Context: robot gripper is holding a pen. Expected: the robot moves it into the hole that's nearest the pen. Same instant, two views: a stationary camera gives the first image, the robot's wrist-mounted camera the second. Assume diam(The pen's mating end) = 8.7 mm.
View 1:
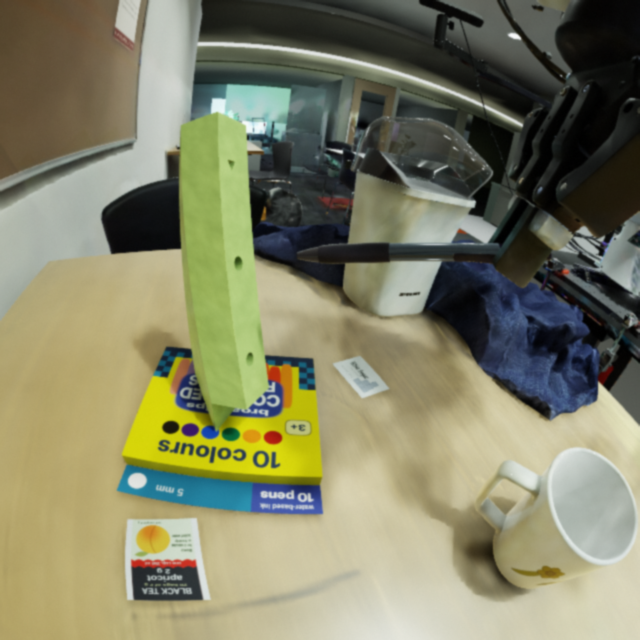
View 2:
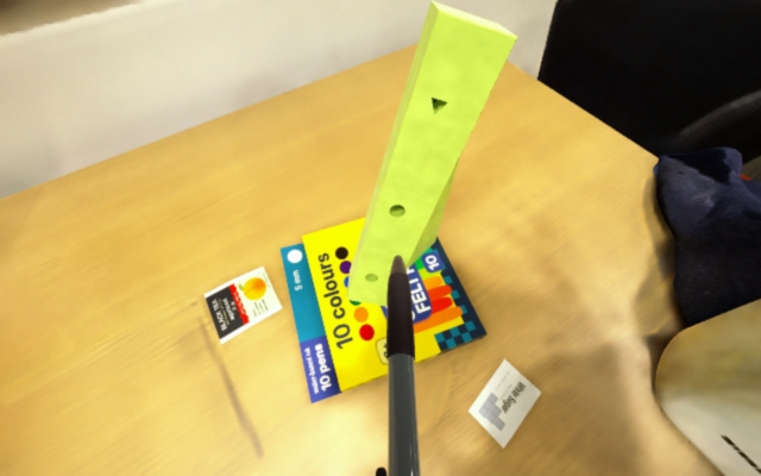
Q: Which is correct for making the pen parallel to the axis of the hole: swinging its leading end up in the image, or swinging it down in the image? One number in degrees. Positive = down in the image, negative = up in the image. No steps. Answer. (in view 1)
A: 0.0
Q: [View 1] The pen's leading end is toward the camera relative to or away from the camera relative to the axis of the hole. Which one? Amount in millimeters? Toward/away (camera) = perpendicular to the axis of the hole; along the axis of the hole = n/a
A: toward, 1.4 mm
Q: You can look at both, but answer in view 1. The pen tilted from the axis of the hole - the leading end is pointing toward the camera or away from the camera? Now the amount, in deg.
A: away, 0.3°
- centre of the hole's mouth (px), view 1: [238, 263]
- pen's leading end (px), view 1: [297, 255]
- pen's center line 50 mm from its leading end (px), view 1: [384, 252]
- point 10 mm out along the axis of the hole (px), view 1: [251, 262]
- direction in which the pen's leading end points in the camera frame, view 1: [-0.95, -0.02, 0.32]
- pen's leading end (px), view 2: [398, 257]
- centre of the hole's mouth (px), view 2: [397, 211]
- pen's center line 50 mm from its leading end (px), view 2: [400, 351]
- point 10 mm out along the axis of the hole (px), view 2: [397, 221]
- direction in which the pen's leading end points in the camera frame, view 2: [0.02, -0.68, 0.74]
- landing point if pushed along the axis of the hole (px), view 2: [396, 207]
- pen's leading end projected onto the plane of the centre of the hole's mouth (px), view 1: [237, 259]
